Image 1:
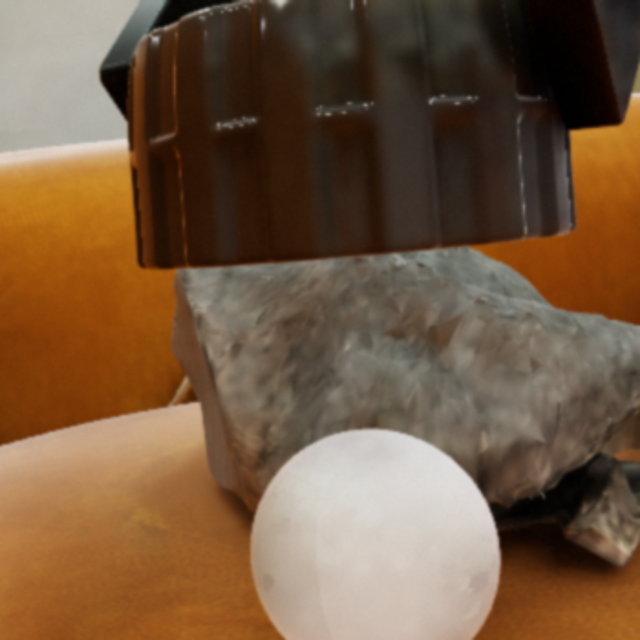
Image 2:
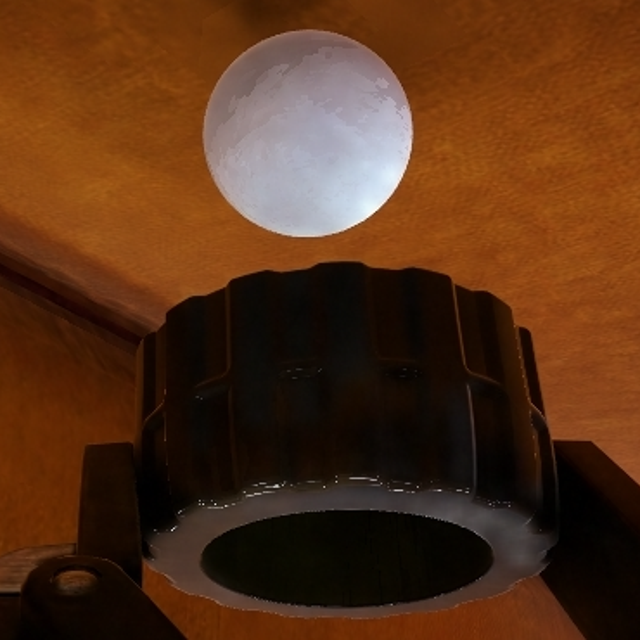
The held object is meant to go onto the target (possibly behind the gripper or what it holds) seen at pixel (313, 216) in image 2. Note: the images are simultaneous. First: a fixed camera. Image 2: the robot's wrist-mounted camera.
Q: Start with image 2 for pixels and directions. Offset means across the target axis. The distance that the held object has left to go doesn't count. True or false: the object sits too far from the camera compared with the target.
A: True
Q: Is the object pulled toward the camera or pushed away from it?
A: pushed
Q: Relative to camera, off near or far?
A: Far
